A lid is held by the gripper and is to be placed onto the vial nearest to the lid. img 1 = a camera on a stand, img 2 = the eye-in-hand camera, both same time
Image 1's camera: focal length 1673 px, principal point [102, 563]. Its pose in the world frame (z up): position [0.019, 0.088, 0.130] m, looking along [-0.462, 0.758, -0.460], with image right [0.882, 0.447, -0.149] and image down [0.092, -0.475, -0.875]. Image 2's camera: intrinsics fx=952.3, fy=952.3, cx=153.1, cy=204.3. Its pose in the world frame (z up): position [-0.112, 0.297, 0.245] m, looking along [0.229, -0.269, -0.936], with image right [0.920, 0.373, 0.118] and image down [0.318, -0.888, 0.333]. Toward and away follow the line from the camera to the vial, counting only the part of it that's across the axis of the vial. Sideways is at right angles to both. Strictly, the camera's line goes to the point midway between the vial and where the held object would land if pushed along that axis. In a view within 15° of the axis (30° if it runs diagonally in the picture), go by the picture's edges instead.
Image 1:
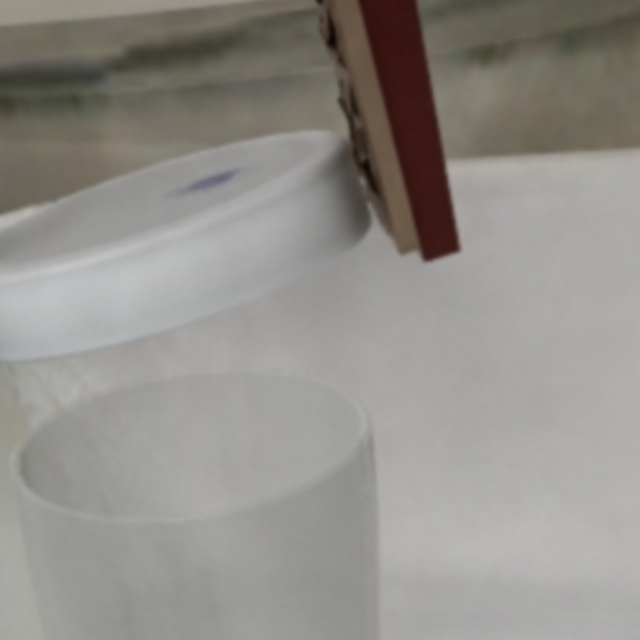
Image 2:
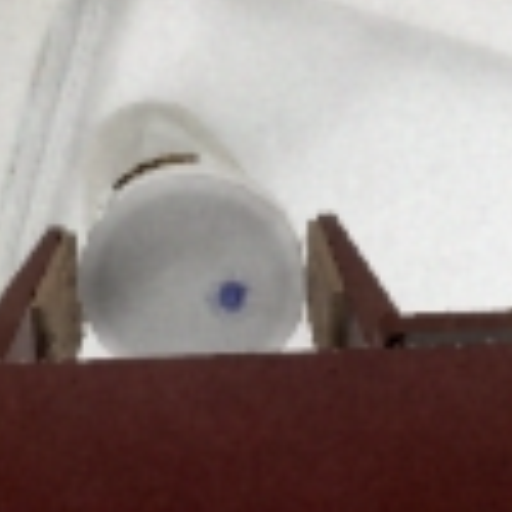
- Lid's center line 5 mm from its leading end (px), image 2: [192, 279]
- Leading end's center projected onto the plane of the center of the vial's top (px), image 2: [179, 238]

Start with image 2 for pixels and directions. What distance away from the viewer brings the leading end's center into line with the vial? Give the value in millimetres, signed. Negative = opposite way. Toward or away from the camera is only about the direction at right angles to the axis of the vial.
0.0
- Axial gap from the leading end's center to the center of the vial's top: 17.5 mm
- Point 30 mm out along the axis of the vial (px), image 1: [150, 164]
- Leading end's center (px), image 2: [192, 270]
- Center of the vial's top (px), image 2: [179, 238]

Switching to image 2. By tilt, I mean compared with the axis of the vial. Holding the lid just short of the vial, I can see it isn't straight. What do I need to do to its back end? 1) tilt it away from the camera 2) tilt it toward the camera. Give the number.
1

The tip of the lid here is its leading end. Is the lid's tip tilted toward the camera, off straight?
No.
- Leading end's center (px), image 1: [168, 282]
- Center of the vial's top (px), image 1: [188, 436]
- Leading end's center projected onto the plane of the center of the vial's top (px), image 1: [189, 435]
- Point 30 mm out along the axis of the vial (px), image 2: [202, 298]
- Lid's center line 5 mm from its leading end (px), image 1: [153, 237]

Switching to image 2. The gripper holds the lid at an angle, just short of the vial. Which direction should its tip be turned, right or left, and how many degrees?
Left, 7.5 degrees

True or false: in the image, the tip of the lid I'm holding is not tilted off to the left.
True
